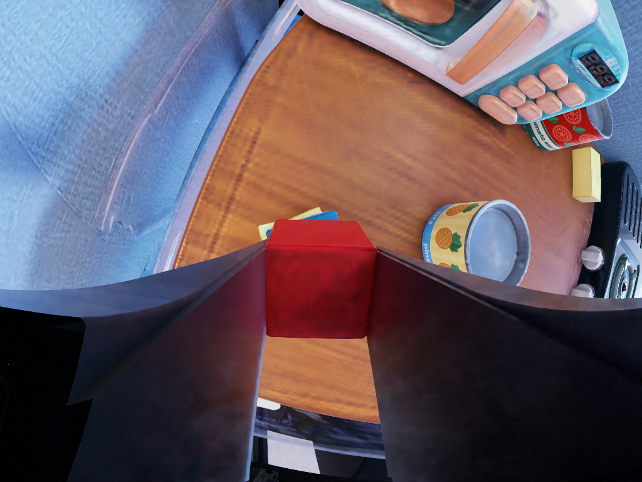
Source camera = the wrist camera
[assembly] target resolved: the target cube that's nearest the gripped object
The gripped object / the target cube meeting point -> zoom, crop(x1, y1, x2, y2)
crop(240, 170, 430, 360)
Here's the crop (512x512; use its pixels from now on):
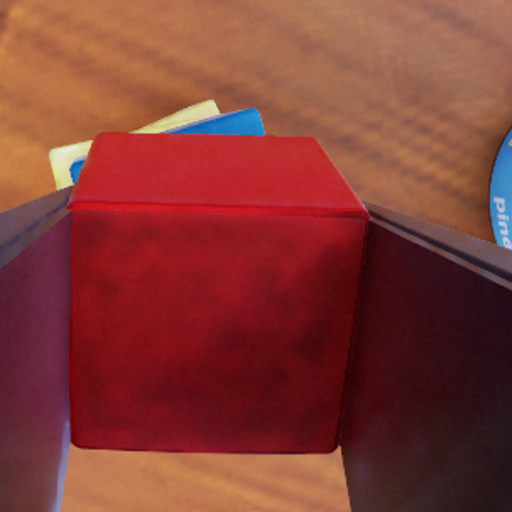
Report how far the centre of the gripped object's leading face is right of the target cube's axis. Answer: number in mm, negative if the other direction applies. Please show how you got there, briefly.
Leading end at [202, 237], target cube at [192, 230]
Gap along the axis ≈ 7.0 mm
Pushed straight on, it lands at [195, 231]
Its miss has a component of 2.4 px right
Scale that way ≈ 6.87 px/mm
Offset = 2.4 / 6.87 = 0.3 mm
So: +0.3
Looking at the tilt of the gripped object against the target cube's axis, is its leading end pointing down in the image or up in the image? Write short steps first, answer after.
Leading end at [202, 237]
20 mm back along its center line: [209, 304]
If it were straight, that would be at [229, 259]
The difference has a component of 45.5 px down in the image
At about 8.83 px/mm, that's 45.5 / 8.83 = 5.2 mm
Its back end leans asin(5.2 / 20) = 15° that way, so its leading end points up in the image
So: Up
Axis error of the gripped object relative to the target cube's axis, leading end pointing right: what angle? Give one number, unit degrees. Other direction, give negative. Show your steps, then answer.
Leading end at [202, 237]
20 mm back along its center line: [209, 304]
If it were straight, that would be at [229, 259]
The difference has a component of 18.5 px left
At about 8.87 px/mm, that's 18.5 / 8.87 = 2.1 mm
Its back end leans asin(2.1 / 20) = 6° that way, so its leading end points right
So: +6
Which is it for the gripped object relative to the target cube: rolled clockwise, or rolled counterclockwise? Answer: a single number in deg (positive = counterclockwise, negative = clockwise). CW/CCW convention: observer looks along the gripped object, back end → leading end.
-18
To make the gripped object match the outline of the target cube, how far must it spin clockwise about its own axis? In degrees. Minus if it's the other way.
-18
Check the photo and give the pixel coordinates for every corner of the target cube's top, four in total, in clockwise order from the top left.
[65, 164], [257, 104], [312, 292], [129, 355]
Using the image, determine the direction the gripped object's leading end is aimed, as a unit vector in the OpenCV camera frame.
[-0.06, -0.32, 0.95]
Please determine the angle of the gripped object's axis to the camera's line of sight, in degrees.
22°
